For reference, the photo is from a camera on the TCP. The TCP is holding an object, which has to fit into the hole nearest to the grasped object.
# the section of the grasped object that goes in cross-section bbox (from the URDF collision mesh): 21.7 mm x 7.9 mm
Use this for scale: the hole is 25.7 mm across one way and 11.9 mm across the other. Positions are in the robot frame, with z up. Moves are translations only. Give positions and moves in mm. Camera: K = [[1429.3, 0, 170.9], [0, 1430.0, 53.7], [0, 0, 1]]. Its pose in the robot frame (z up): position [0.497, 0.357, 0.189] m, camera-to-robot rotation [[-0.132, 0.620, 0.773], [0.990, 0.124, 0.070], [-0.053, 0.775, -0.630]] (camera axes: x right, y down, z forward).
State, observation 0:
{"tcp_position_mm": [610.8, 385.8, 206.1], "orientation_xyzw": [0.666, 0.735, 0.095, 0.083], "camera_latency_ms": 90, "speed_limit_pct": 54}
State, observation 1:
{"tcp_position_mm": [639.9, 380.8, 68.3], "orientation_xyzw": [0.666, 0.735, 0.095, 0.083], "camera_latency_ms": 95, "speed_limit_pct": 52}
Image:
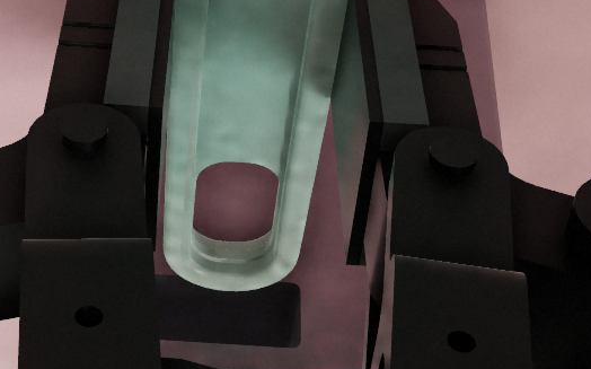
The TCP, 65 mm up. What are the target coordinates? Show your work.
Now at [639.9, 380.8, 68.3]
Move by [0.0, 0.0, 65.0]
x: 639.9 + 0.0 = 639.9
y: 380.8 + 0.0 = 380.8
z: 68.3 + 65.0 = 133.3
=> [639.9, 380.8, 133.3]
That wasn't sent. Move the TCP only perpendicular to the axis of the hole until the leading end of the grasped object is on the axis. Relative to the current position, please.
[0.1, -0.5, 4.7]
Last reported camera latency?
95 ms
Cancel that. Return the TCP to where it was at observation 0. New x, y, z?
[610.8, 385.8, 206.1]
